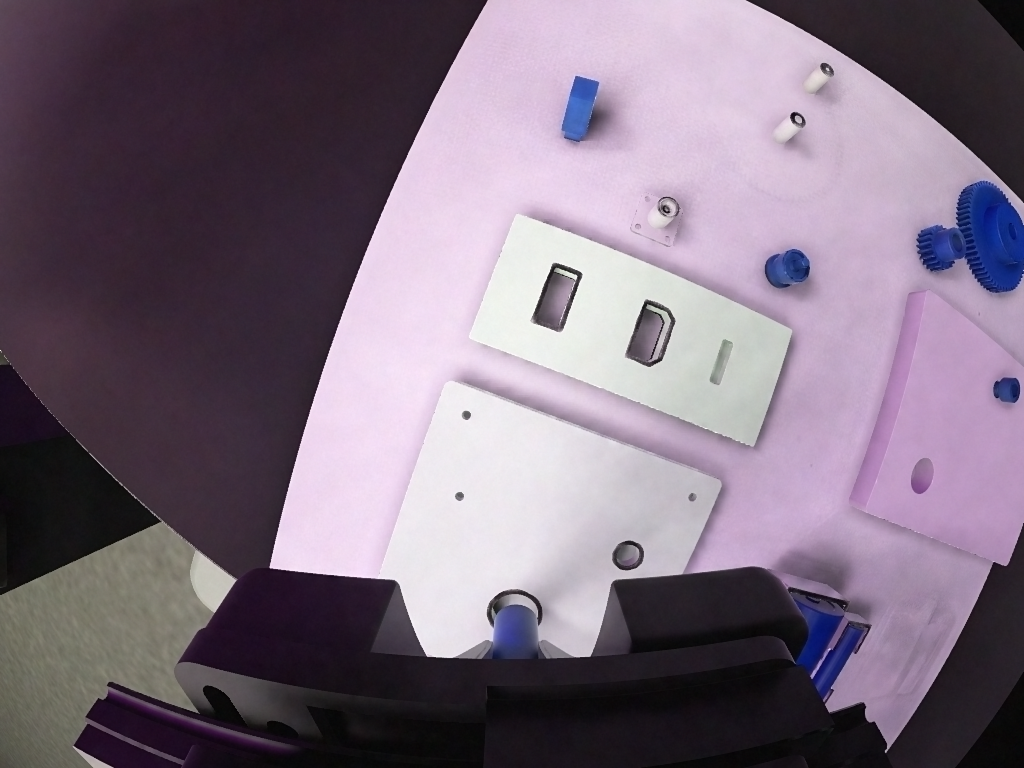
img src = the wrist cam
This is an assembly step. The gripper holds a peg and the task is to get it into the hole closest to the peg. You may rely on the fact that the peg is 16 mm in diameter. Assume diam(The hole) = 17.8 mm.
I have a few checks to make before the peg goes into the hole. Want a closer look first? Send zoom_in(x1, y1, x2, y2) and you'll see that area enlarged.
zoom_in(450, 560, 590, 700)
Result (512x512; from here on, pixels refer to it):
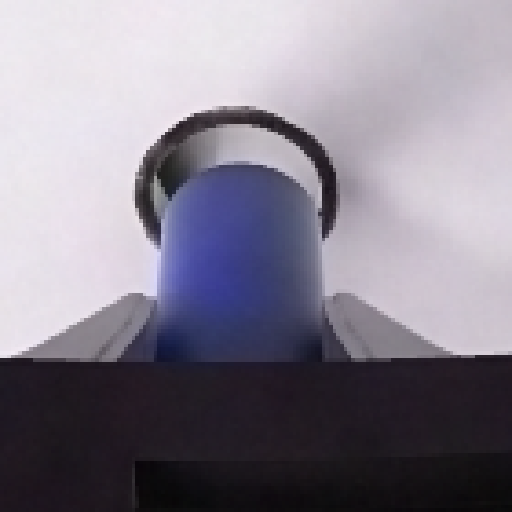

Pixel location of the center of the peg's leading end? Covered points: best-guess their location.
(241, 227)

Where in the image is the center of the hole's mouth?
(236, 198)

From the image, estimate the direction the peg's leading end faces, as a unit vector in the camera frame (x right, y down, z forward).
[0.01, -0.02, 1.00]

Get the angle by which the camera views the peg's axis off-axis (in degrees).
29.1

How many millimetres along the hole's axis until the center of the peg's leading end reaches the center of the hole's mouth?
10.1 mm

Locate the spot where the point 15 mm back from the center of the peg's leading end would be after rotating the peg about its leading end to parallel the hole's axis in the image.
(239, 304)

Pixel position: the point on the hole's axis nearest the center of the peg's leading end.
(235, 244)

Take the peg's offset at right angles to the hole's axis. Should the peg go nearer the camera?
No

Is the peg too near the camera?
Yes

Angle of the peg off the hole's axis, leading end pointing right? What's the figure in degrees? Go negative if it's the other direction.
-0.2

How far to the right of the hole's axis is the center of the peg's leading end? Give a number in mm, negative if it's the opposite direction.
0.5
